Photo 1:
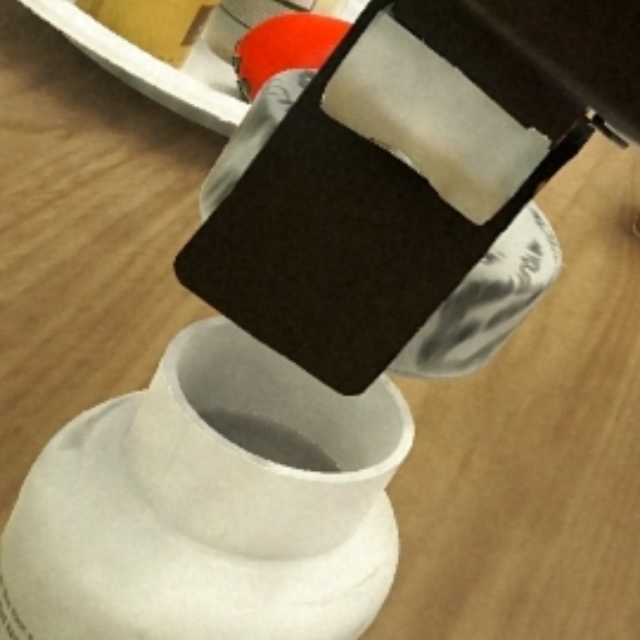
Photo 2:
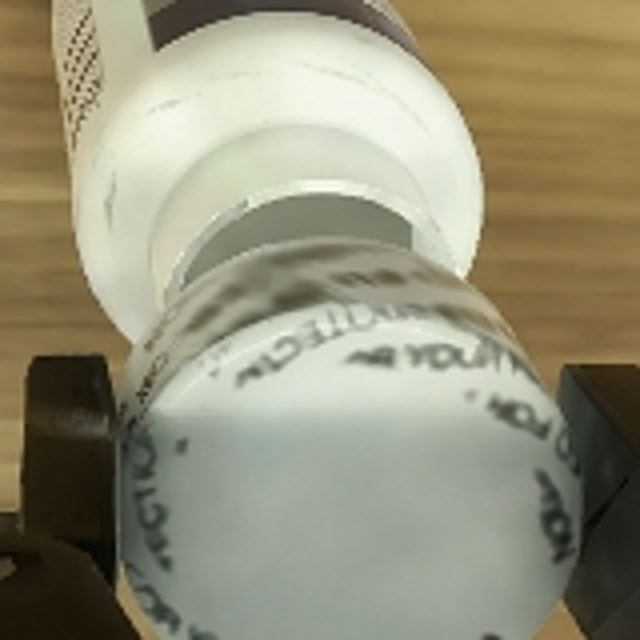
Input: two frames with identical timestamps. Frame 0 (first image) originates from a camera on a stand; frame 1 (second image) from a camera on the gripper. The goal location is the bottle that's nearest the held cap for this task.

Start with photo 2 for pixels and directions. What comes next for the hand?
Swing the held cap's rear end 6° further from the camera, pivoting on its leading end. Shift the held cap 2 mm to the right. Then guide it straight on.
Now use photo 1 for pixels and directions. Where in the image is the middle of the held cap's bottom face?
(353, 276)
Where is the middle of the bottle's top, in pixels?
(297, 392)
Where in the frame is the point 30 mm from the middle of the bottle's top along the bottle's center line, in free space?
(404, 199)
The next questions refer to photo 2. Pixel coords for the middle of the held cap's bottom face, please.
(322, 423)
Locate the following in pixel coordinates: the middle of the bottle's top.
(313, 316)
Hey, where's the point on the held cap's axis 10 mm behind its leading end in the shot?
(340, 480)
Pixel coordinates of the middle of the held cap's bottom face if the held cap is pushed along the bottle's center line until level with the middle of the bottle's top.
(291, 324)
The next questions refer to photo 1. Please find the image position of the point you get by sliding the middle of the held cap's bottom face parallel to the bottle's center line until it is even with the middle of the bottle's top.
(295, 380)
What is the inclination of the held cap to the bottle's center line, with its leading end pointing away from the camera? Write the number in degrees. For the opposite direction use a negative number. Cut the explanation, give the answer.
-1
